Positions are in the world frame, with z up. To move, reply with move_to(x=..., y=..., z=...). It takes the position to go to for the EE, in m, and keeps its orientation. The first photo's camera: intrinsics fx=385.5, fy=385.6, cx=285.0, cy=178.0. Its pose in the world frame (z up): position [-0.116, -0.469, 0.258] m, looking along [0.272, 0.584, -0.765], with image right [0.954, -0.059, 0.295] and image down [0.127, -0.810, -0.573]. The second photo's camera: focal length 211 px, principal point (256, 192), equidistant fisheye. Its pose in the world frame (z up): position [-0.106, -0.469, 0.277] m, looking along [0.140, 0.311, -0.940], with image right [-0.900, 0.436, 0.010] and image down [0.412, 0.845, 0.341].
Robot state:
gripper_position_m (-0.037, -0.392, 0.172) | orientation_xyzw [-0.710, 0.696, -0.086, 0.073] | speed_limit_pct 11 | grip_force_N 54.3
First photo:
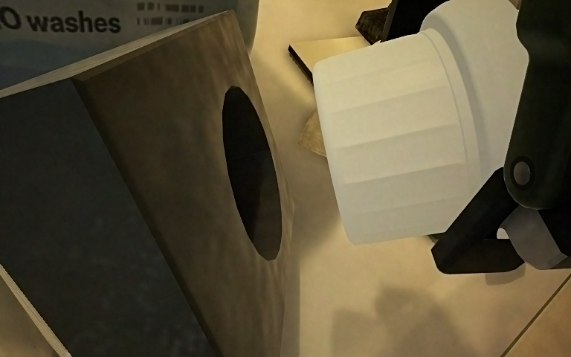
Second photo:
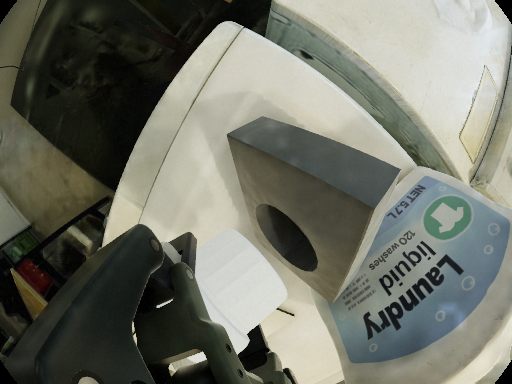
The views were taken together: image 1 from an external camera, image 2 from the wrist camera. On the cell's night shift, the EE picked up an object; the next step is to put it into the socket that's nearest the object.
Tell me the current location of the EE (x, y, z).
(-0.037, -0.392, 0.172)

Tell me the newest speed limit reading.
11%
